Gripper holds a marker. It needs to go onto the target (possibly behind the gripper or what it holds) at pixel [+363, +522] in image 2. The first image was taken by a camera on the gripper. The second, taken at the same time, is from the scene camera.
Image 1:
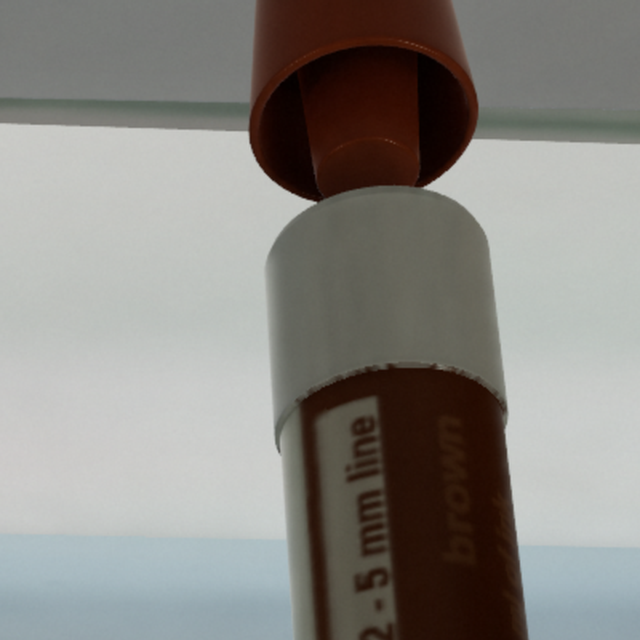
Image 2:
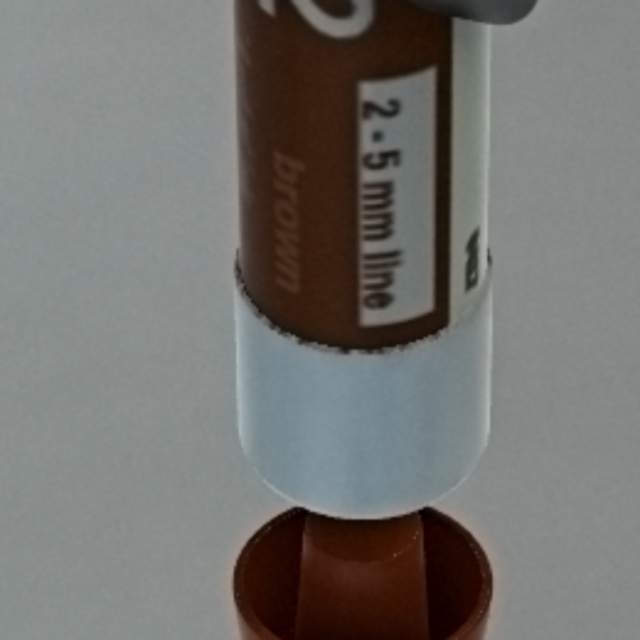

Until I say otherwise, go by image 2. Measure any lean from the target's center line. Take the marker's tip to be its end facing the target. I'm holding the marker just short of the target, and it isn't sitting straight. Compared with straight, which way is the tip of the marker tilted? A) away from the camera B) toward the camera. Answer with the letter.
A

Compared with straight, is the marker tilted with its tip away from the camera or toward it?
It's tilted with its tip away from the camera.

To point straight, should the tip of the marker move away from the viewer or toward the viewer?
toward
